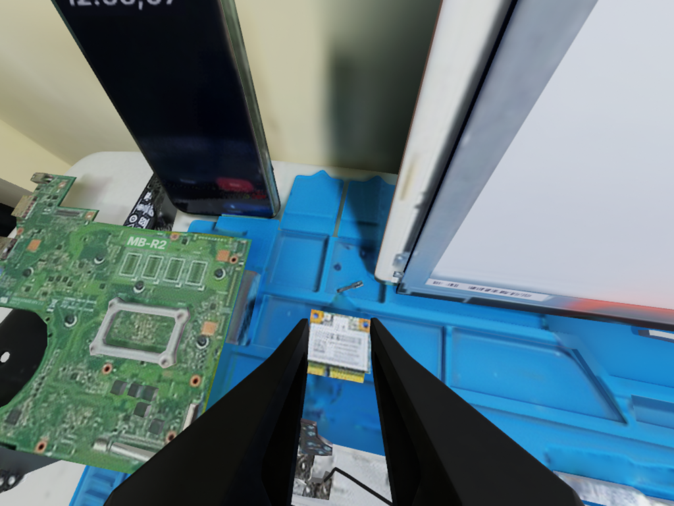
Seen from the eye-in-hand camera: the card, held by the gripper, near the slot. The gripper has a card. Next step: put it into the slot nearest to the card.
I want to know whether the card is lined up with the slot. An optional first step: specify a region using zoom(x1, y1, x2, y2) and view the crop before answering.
zoom(120, 106, 520, 506)
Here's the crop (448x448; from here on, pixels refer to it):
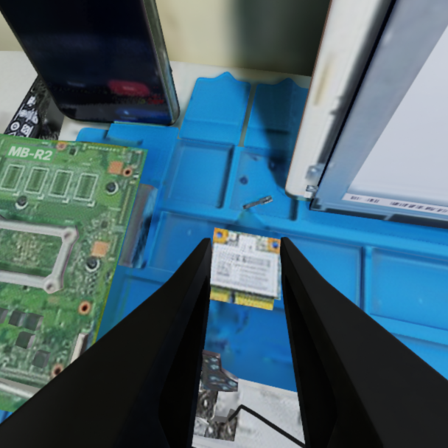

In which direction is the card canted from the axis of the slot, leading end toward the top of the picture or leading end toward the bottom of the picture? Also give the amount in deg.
Hard to tell from this view: somewhere between 2° down and 36° down. A closer look or another angle would help.

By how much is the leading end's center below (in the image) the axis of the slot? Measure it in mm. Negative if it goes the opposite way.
4.0

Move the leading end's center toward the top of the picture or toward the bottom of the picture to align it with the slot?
up

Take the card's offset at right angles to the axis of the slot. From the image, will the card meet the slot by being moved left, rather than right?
No

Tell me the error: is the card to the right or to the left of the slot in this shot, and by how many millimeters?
To the left, 2.4 millimeters

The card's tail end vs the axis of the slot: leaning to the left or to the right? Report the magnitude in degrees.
Can't tell exactly from this view: somewhere between 12° left and 23° right. I'd look again from closer, or from another side.

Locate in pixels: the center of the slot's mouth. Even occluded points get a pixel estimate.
(252, 257)

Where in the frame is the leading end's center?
(244, 267)

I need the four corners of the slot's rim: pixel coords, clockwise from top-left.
(161, 210), (363, 246), (361, 313), (145, 267)

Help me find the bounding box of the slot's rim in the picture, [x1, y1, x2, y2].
[145, 210, 363, 313]

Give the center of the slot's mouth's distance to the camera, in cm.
13.8 cm

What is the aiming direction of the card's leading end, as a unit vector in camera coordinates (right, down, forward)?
[0.02, 0.55, 0.83]

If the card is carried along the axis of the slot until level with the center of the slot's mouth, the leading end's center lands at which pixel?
(247, 265)
